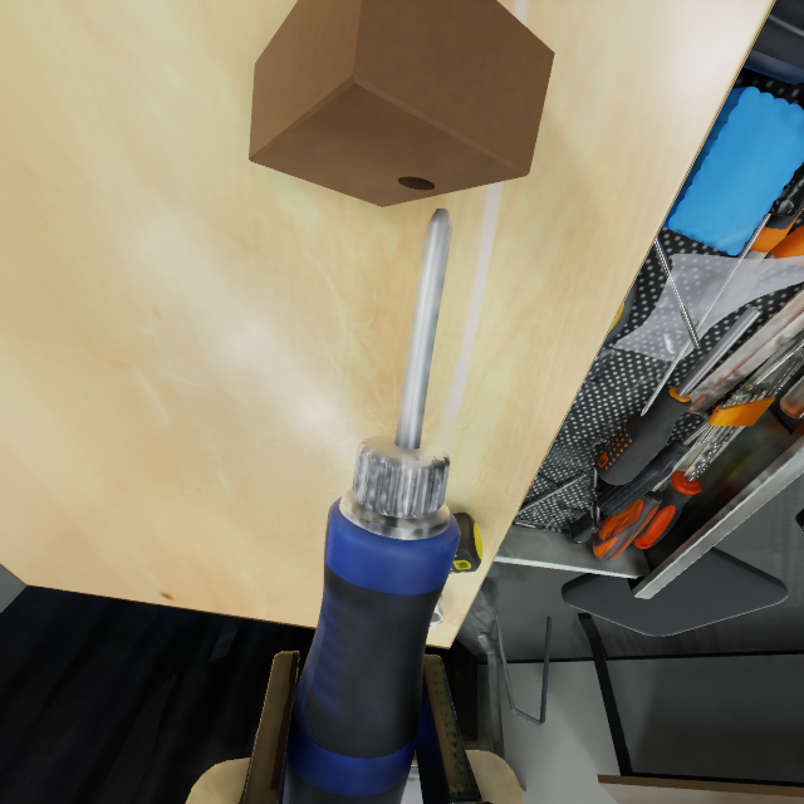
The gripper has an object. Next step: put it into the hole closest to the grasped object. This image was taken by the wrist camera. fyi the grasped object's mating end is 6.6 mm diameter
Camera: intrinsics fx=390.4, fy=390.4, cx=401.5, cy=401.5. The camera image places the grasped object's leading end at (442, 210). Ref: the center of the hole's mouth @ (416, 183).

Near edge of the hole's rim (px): (416, 177)
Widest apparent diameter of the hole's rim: 38 px
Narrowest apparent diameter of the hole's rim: 12 px
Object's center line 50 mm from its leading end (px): (405, 417)
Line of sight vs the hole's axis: 73.7 degrees
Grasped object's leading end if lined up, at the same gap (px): (413, 205)
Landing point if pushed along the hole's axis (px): (446, 188)
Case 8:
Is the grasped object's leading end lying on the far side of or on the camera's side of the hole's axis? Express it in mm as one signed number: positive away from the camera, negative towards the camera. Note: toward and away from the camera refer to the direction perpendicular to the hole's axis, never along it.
-0.1
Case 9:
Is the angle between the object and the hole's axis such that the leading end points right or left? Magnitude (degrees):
Right, 0.7 degrees
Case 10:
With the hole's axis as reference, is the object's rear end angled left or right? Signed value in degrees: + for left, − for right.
0.7
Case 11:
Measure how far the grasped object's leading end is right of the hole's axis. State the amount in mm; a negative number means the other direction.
7.0
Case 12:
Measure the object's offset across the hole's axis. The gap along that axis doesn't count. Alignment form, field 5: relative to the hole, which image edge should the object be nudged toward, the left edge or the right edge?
Left edge
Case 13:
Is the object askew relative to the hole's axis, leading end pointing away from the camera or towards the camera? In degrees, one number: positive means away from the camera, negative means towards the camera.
4.9
